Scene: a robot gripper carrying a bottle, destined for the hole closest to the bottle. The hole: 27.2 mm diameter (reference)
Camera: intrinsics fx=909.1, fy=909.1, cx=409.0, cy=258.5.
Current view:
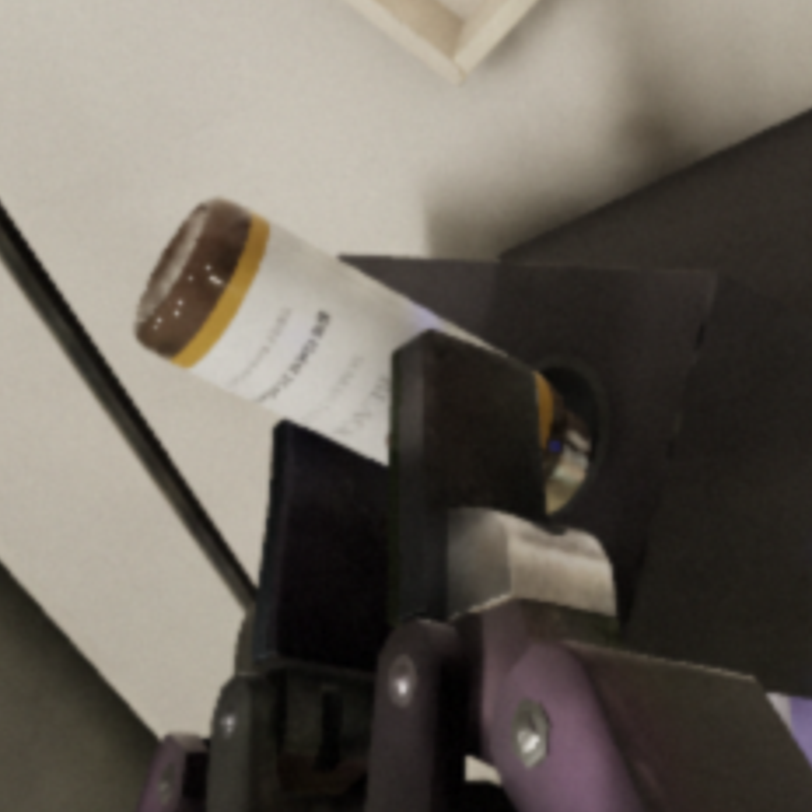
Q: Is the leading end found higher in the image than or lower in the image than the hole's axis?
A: Lower
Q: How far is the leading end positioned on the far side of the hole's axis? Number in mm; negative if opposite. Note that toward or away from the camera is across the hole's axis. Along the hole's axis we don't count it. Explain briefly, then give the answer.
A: Leading end at [551, 463], hole at [546, 435]
Gap along the axis ≈ 11.9 mm
Pushed straight in, it lands at [601, 478]
Its miss has a component of 64.1 px to the near side
Scale that way ≈ 3.82 px/mm
Offset = 64.1 / 3.82 = 16.8 mm
Answer: -16.8
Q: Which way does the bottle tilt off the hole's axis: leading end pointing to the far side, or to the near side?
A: Near side
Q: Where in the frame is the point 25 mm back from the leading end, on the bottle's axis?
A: [435, 402]
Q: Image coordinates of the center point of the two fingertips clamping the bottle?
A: [402, 394]
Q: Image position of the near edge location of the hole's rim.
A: [595, 449]
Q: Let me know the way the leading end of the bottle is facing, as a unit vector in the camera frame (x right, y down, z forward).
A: [0.79, 0.47, 0.39]
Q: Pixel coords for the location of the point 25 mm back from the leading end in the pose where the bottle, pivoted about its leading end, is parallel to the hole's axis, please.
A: [434, 427]
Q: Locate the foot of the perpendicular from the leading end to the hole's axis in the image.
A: [499, 419]
